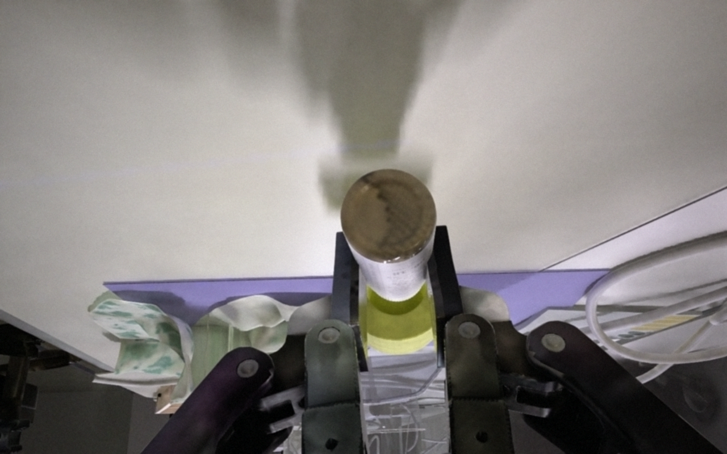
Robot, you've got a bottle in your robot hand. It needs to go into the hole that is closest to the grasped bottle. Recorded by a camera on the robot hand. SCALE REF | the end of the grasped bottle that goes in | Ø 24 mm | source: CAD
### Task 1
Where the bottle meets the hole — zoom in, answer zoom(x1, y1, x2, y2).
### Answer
zoom(280, 110, 490, 320)
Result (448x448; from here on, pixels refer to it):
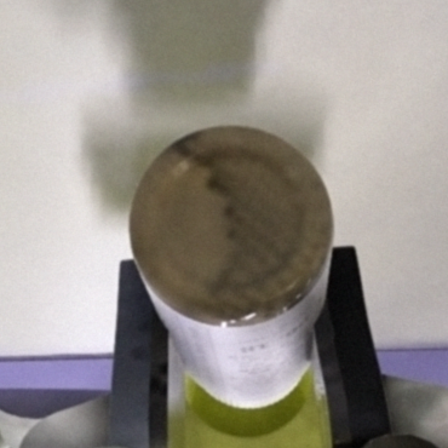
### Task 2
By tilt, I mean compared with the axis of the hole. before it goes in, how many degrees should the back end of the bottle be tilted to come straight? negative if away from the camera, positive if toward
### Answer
-5°
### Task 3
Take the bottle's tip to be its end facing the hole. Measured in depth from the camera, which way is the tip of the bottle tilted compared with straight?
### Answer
Away from the camera
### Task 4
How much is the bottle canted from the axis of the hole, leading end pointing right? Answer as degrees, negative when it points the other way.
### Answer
1
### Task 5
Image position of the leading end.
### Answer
(248, 349)
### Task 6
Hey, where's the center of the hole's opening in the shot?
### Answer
(245, 371)
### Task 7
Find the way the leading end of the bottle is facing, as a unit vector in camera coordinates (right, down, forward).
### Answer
[0.08, 0.28, 0.96]
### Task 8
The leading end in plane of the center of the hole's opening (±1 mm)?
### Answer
No
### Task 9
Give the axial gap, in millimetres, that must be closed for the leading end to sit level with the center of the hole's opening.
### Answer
15.2 mm
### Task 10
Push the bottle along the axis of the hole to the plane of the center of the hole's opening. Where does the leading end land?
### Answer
(249, 373)
